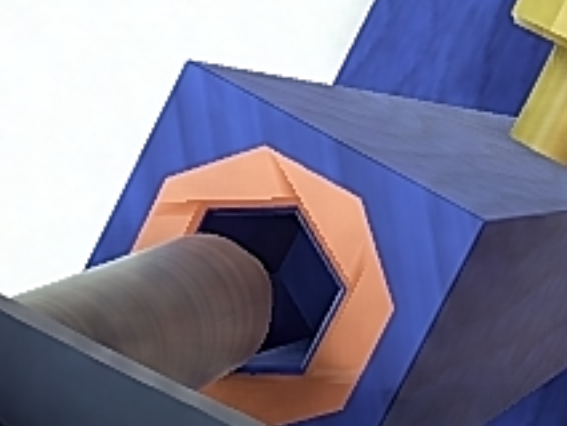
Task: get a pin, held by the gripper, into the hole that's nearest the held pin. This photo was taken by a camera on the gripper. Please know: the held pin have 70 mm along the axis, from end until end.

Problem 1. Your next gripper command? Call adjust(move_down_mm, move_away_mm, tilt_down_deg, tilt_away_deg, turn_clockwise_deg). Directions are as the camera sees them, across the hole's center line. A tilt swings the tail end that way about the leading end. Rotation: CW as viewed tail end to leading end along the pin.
adjust(0.2, -0.8, -6, -4, 0)
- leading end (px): (231, 291)
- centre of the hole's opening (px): (252, 290)
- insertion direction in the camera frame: [0.38, 0.08, 0.92]
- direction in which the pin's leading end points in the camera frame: [0.42, -0.03, 0.91]
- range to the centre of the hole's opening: 12.6 cm
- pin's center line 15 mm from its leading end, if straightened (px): (153, 306)
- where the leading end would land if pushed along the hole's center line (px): (242, 289)
